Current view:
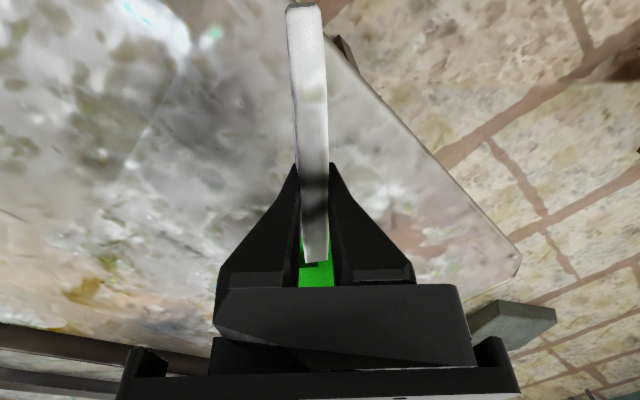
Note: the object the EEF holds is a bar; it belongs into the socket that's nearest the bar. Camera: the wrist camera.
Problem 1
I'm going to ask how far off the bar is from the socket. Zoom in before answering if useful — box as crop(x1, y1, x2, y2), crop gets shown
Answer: crop(250, 180, 350, 280)
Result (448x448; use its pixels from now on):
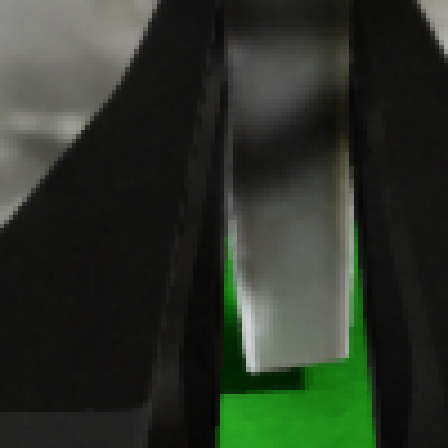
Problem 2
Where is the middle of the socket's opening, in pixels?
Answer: [252, 339]
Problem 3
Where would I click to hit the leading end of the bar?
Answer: [291, 323]
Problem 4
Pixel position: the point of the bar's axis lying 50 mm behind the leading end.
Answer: [282, 116]
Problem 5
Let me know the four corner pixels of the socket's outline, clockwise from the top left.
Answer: [195, 291], [306, 285], [312, 390], [196, 396]
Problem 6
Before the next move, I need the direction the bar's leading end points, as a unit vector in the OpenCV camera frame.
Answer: [0.01, 0.62, 0.79]
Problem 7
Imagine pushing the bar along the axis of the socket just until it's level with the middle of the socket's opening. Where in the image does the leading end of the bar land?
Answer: [291, 338]
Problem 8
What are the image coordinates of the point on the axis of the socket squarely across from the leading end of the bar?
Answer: [251, 324]
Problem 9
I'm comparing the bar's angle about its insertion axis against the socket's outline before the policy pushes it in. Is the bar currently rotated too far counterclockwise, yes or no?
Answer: Yes.
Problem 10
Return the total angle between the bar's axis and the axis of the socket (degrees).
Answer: 1°
